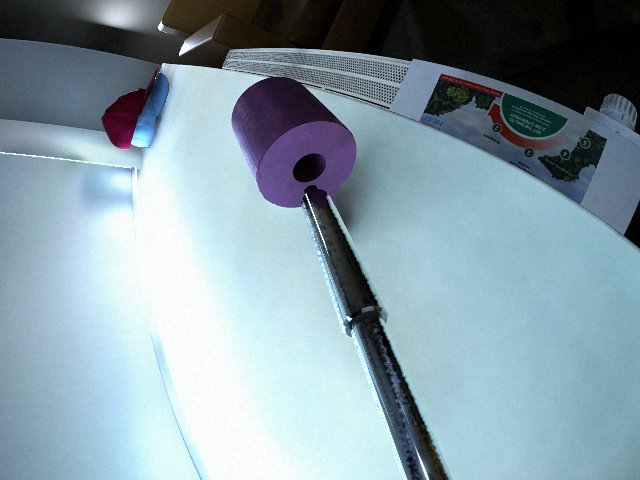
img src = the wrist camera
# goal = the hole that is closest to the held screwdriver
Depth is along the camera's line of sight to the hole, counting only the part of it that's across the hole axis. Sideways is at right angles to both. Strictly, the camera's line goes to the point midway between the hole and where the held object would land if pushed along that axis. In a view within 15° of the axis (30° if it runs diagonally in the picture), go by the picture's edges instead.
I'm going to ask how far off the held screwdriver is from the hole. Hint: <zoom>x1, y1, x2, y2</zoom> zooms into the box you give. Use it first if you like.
<zoom>240, 140, 370, 270</zoom>
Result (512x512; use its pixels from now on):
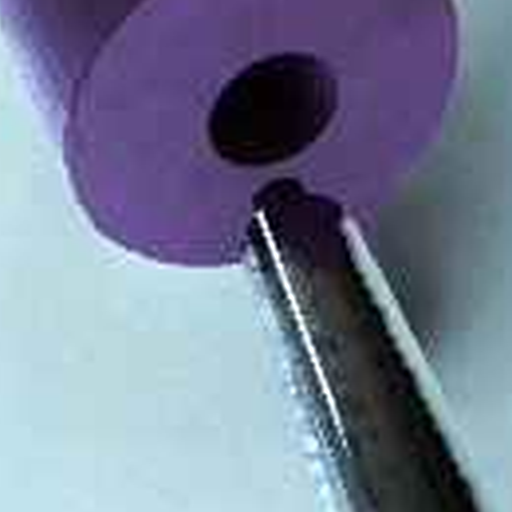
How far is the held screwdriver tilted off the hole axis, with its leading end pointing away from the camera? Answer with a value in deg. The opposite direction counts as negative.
21
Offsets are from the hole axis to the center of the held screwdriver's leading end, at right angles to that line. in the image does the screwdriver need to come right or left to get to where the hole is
right
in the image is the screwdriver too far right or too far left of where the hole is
too far left
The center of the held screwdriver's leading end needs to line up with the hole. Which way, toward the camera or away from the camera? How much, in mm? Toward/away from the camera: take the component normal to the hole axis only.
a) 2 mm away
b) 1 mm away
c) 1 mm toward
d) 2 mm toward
a
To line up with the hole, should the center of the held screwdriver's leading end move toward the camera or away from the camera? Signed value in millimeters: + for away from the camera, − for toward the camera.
2
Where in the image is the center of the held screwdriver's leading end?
[273, 183]
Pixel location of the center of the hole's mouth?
[274, 111]
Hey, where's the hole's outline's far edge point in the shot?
[300, 152]
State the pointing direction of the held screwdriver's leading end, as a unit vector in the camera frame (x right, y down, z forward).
[-0.21, -0.58, 0.78]
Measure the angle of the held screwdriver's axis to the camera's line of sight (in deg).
28 degrees
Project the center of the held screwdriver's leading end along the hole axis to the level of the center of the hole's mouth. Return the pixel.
[232, 119]
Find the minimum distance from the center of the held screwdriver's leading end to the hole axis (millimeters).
4 mm
